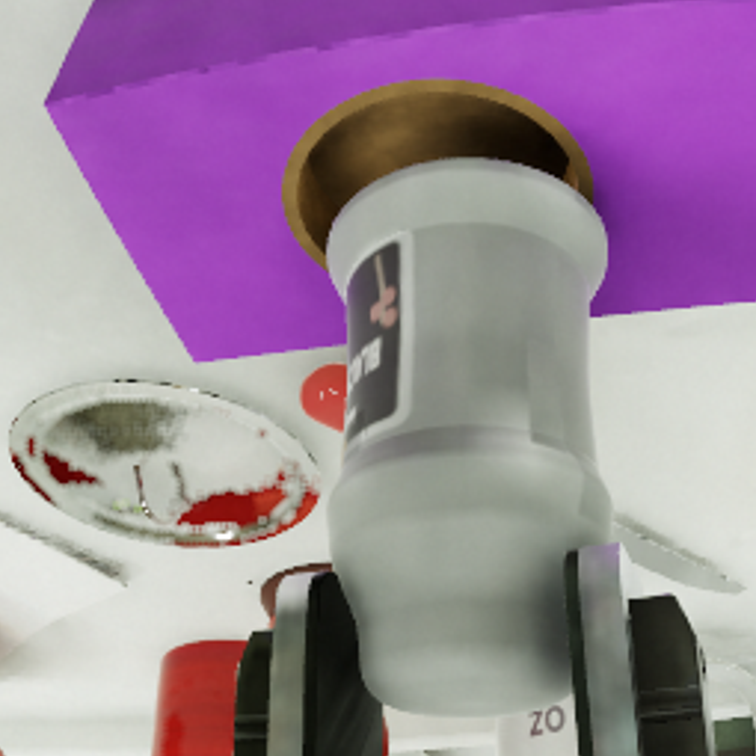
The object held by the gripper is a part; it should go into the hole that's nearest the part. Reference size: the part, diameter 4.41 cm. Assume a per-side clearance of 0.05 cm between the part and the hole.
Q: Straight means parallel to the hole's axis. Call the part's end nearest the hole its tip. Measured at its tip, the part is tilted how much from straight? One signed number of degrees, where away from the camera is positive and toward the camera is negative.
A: -5°

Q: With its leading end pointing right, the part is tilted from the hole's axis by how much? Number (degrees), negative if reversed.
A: 0

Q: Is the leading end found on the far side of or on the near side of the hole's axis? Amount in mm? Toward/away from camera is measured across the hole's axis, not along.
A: 4.0 mm to the far side

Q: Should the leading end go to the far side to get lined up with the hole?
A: no

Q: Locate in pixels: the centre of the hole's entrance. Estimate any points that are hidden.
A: (437, 203)

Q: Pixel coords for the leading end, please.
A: (467, 250)

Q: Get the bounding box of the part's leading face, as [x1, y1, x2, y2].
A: [328, 154, 606, 327]

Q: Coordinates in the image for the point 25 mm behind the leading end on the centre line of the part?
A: (468, 386)

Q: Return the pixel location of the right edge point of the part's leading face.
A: (605, 251)

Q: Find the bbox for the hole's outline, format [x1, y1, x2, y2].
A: [296, 92, 578, 295]

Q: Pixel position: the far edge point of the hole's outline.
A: (438, 295)

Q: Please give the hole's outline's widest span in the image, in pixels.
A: 281

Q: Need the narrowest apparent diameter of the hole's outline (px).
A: 202

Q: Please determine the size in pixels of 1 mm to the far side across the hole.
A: 4.5

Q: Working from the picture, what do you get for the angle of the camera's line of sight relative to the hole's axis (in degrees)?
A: 44

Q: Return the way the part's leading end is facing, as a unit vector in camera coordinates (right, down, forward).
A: [-0.03, -0.88, 0.48]

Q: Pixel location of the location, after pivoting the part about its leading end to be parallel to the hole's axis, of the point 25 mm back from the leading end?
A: (469, 377)

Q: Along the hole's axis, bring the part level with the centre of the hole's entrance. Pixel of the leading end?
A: (467, 221)
